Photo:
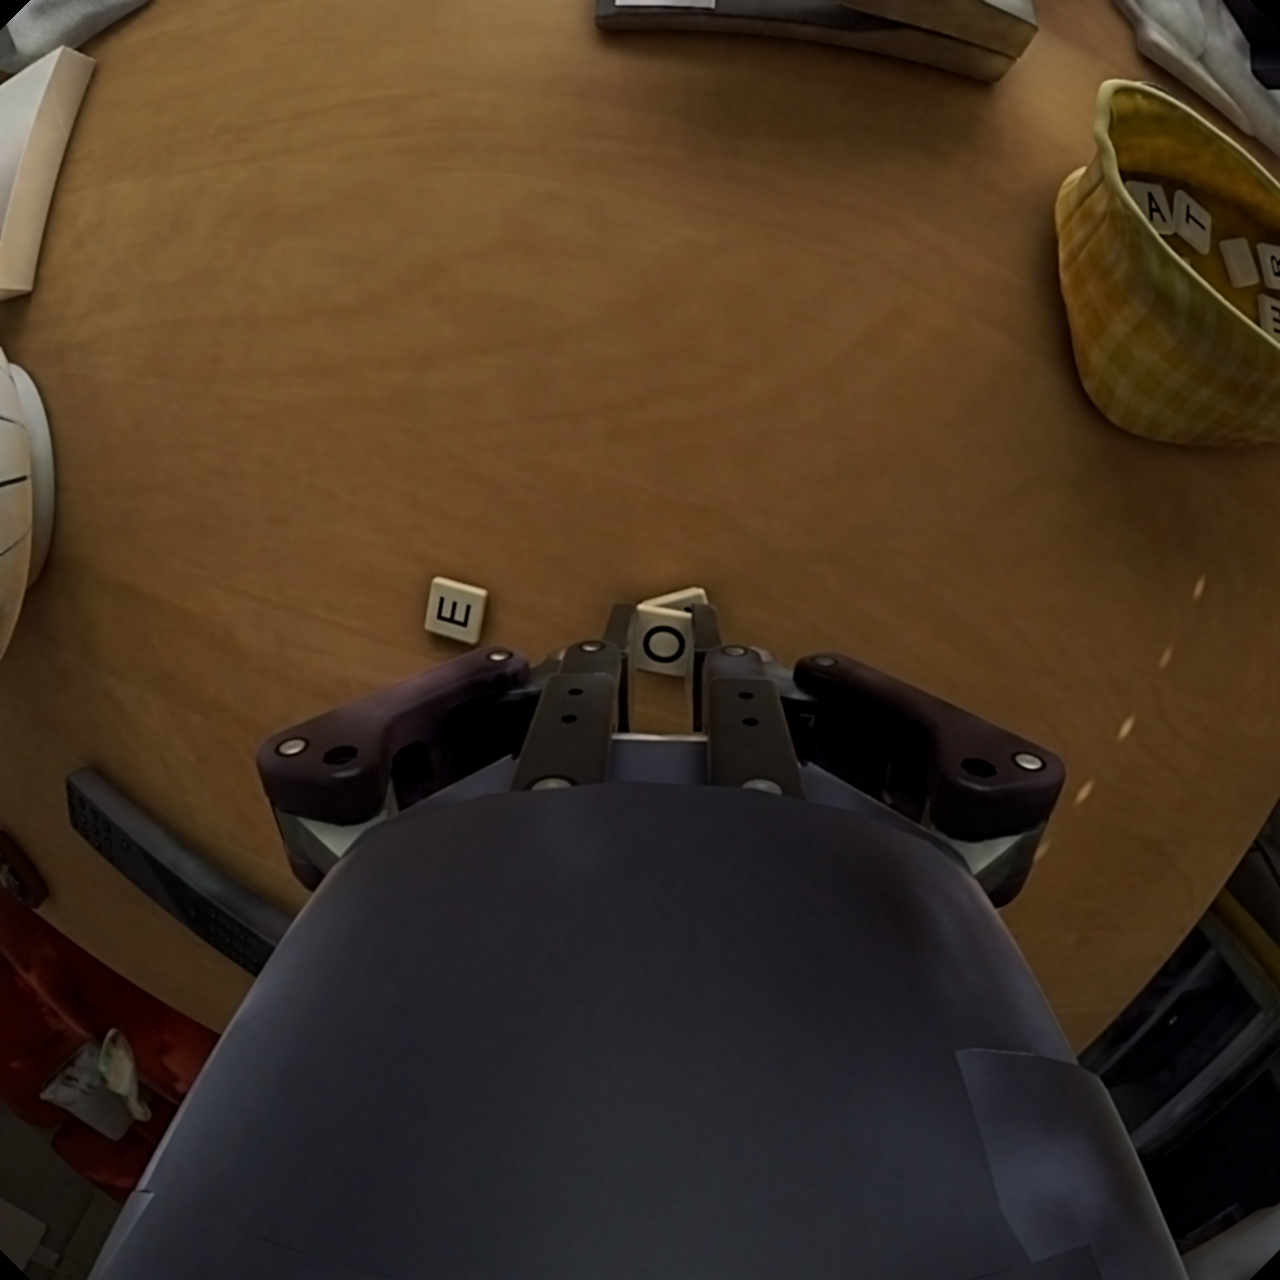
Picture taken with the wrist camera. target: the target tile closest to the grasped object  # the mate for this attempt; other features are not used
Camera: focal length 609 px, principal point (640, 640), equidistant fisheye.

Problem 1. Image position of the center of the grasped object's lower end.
(664, 640)
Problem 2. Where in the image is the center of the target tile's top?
(682, 626)
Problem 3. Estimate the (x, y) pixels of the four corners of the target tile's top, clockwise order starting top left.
(643, 606), (703, 589), (719, 646), (660, 662)
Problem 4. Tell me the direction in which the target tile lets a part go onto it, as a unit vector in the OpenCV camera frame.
[0.05, -0.34, 0.94]
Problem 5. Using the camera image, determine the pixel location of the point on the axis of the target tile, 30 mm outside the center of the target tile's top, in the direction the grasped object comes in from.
(684, 663)
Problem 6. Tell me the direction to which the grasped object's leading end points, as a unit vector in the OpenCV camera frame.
[0.05, -0.27, 0.96]
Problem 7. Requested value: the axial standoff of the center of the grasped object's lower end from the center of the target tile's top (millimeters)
12.9
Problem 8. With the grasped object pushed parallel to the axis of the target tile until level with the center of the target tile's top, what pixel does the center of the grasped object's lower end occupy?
(664, 626)
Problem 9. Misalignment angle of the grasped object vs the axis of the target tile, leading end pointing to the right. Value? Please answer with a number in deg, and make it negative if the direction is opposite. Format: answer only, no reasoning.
0
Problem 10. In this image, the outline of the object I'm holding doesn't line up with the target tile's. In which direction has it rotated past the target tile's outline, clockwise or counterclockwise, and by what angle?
Clockwise, 27°.
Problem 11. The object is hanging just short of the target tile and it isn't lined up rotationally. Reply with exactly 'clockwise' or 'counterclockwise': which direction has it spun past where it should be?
clockwise
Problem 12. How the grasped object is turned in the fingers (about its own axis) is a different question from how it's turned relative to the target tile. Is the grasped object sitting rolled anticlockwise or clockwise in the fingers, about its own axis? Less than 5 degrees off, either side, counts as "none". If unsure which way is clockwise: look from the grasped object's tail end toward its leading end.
clockwise
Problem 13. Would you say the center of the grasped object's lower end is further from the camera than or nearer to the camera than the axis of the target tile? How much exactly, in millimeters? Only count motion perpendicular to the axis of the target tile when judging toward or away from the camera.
0.4 mm nearer
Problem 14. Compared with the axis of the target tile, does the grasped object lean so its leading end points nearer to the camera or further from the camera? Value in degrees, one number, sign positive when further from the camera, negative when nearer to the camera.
+4
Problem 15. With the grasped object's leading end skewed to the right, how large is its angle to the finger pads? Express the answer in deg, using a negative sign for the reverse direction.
0
